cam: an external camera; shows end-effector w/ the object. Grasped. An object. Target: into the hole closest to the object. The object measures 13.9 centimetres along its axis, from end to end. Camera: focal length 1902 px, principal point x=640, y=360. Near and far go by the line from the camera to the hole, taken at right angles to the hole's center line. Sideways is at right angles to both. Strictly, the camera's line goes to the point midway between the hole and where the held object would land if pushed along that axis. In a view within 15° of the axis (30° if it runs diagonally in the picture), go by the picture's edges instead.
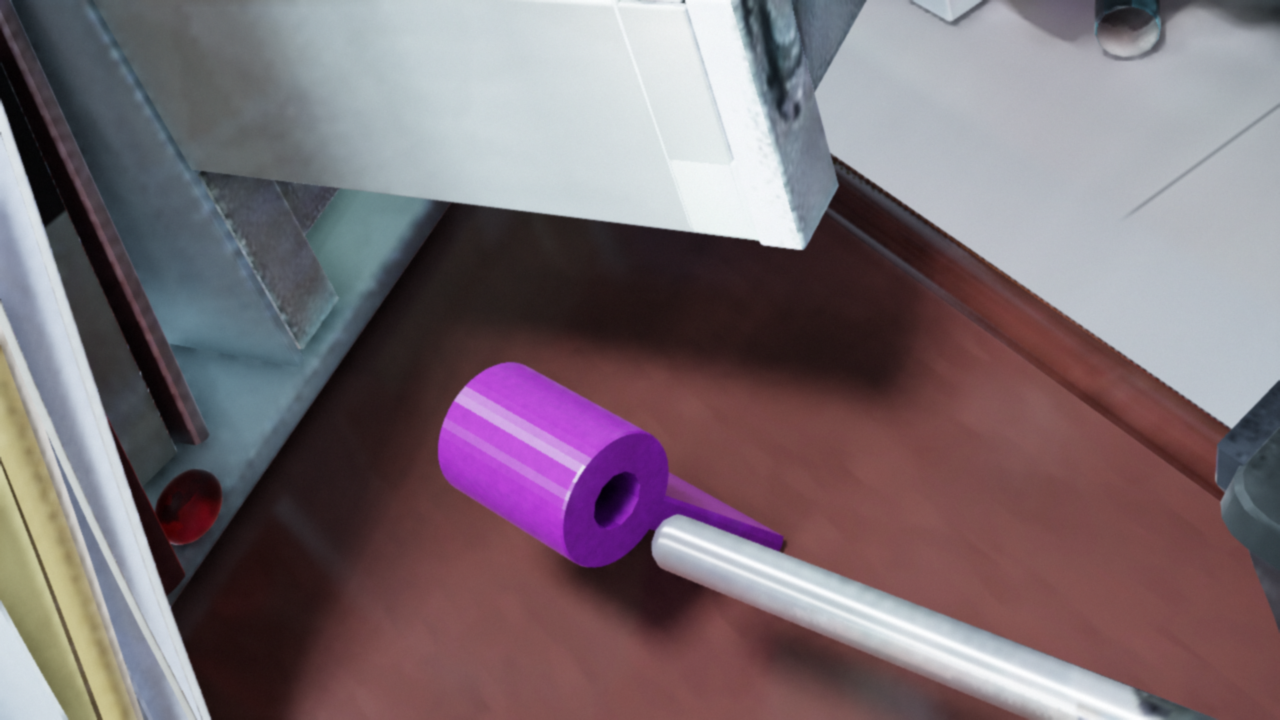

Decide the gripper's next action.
Tilt the object's tail end 7 deg down in the image and 4 deg away from the camera, pivoting on its leading end. Move the object 1.5 mm up in the image and 1.2 mm away from the camera. Then push it straight in.
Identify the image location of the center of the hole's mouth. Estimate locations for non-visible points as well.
x=617, y=500
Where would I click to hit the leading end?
x=664, y=538
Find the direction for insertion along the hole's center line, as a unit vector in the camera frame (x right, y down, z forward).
[-0.70, -0.36, 0.61]
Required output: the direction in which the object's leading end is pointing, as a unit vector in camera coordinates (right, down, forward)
[-0.72, -0.23, 0.66]
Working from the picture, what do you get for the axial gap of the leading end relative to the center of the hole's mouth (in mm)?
13.5
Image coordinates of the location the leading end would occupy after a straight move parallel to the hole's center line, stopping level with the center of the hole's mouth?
x=609, y=506
